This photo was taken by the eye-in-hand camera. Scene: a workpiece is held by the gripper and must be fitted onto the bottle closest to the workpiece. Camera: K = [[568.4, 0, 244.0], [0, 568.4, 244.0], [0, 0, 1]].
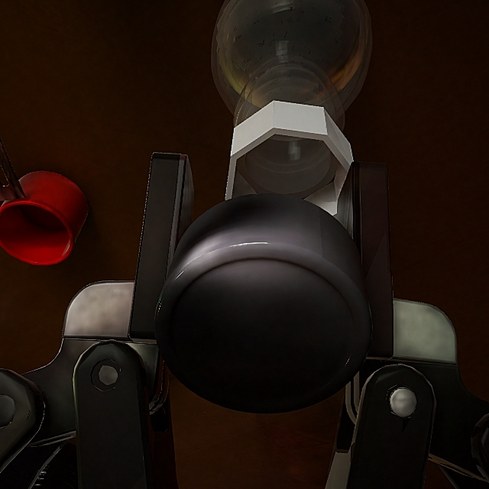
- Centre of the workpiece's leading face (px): (265, 276)
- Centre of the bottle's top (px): (288, 186)
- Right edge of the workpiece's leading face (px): (362, 277)
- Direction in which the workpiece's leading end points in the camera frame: [0.07, -0.53, 0.84]
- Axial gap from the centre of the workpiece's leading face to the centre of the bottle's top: 31.2 mm
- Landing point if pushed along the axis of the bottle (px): (268, 185)
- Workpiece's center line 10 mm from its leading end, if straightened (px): (264, 314)
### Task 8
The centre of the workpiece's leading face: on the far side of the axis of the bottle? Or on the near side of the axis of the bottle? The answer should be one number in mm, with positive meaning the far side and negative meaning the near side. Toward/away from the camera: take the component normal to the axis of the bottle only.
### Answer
-0.3
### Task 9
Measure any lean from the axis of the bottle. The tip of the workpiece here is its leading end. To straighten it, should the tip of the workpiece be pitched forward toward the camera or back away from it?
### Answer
The tip should be pitched forward toward the camera.
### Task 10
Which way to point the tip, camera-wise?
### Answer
Toward the camera.
